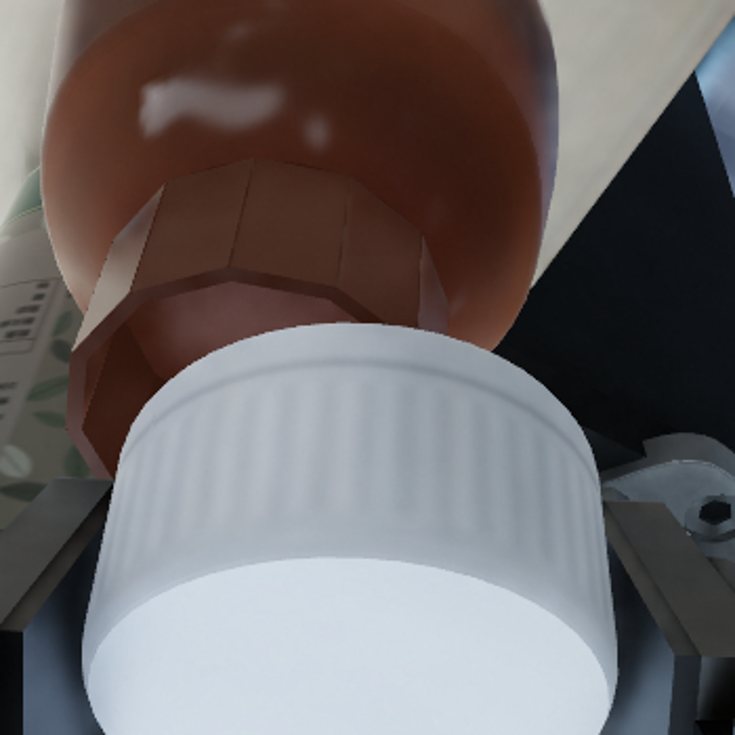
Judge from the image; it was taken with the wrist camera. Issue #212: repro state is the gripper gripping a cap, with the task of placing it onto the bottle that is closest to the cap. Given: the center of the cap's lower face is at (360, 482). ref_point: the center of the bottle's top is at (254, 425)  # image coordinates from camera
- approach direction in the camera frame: [0.03, -0.61, 0.79]
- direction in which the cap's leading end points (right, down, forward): [0.01, -0.71, 0.70]
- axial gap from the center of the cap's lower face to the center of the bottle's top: 6.9 mm
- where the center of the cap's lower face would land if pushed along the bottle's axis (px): (364, 427)

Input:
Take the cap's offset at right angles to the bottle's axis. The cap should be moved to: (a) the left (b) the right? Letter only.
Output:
a

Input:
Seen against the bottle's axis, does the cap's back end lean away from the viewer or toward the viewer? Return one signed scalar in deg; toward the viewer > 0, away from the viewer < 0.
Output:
-7

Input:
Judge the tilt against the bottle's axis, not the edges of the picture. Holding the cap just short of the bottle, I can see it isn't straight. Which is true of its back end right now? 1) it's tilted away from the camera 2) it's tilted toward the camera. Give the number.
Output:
1

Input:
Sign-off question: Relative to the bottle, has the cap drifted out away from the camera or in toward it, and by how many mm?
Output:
In toward the camera, 1.5 mm

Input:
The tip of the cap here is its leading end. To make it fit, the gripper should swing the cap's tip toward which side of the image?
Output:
Right

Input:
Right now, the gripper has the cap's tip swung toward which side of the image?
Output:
Left
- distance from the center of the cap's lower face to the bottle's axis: 9.5 mm
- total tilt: 7°
